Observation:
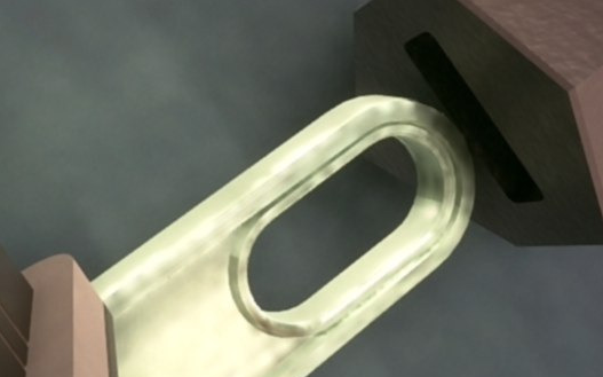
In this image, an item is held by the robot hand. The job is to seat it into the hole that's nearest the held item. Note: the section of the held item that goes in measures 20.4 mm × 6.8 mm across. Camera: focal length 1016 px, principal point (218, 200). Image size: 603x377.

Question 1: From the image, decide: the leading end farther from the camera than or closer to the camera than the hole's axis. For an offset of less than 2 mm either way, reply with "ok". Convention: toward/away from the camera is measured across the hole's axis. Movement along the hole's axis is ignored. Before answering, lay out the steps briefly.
Leading end at (450, 137), hole at (472, 120)
Gap along the axis ≈ 0.3 mm
Pushed straight in, it lands at (452, 135)
Its miss has a component of 24.6 px farther from the camera
Scale that way ≈ 3.88 px/mm
Offset = 24.6 / 3.88 = 6.3 mm
=> farther
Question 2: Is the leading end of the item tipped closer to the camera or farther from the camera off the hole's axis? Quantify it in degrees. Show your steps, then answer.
If it were straight, the item would be seen about 67° from end-on
It's seen about 65° from end-on
Its tail end leans 67 - 65 = 2° closer to the camera, so its leading end points farther from the camera
=> farther, 2°
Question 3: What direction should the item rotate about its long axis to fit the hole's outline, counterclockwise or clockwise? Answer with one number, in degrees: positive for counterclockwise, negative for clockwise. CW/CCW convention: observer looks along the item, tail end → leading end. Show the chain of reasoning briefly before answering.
Across its leading end, its midline runs from (430, 97) to (470, 175)
Matched to the hole, that would run from (423, 98) to (477, 176)
So it's rolled about 16° clockwise
=> 16
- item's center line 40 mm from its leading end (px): (162, 360)
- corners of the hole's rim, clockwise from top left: (400, 44), (428, 29), (547, 200), (512, 203)
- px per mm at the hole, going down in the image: 9.6
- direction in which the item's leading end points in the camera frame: [0.78, -0.58, 0.23]
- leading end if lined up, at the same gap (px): (469, 122)
